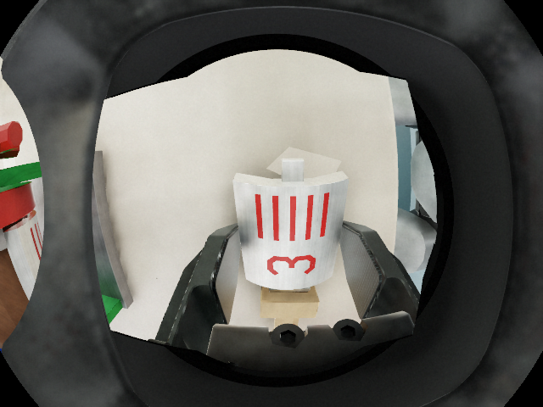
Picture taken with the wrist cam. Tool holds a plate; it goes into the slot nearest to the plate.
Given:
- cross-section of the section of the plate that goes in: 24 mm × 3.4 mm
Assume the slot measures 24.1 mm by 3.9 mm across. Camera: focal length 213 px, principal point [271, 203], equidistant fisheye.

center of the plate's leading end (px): [289, 290]
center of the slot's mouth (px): [289, 290]
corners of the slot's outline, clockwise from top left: [269, 287], [308, 288], [309, 292], [269, 291]
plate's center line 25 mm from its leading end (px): [290, 259]
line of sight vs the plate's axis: 39 degrees
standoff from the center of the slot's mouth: 2 mm
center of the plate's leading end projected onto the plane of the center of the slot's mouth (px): [289, 292]
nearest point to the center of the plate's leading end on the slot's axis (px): [289, 288]

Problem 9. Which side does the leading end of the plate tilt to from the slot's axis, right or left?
right

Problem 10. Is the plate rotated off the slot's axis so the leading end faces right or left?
right

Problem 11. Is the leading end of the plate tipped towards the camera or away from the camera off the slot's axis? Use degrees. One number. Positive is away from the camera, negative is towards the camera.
13
